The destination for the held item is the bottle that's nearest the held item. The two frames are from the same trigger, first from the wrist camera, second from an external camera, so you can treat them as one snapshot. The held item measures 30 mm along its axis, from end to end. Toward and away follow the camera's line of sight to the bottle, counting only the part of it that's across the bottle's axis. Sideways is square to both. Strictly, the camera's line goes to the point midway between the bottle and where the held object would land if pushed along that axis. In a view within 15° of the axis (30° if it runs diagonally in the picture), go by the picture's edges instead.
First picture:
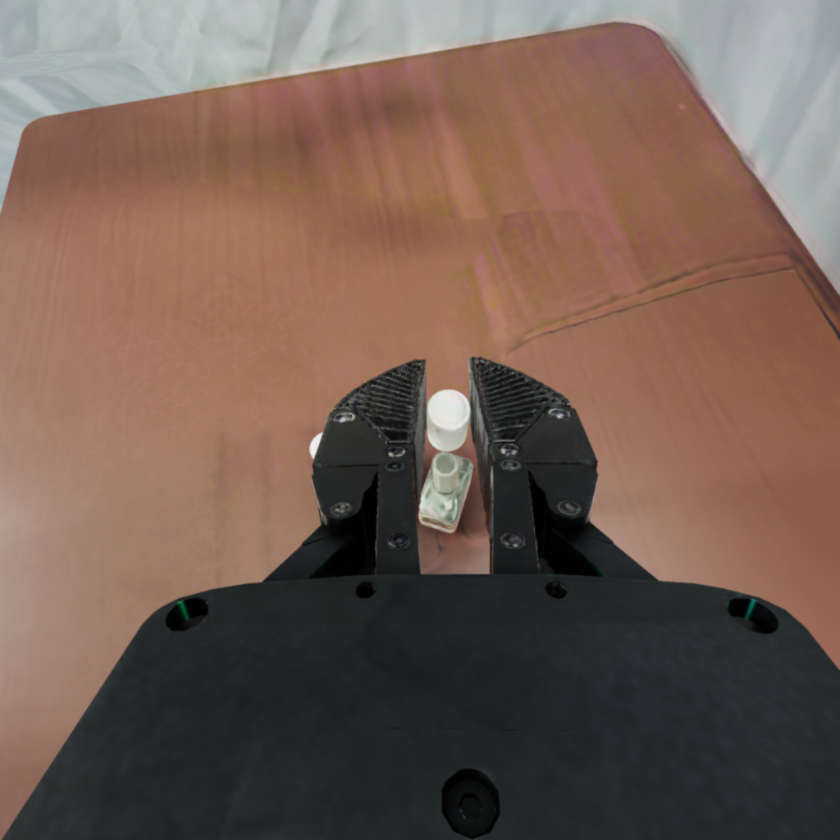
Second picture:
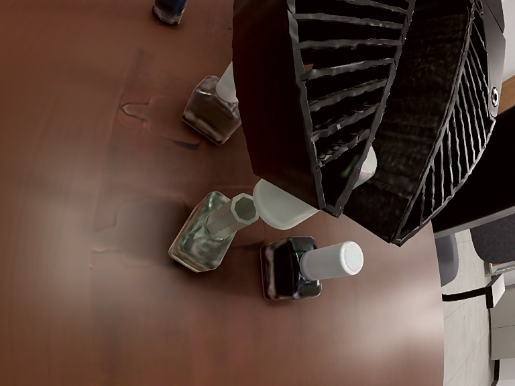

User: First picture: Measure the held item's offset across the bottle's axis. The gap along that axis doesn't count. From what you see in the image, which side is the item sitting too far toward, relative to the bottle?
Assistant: The right
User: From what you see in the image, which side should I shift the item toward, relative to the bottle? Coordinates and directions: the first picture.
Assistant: The left
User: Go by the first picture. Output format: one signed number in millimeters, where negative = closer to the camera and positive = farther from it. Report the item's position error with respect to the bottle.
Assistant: 5.6
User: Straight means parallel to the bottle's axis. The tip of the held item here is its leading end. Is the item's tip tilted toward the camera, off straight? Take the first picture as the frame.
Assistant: No.
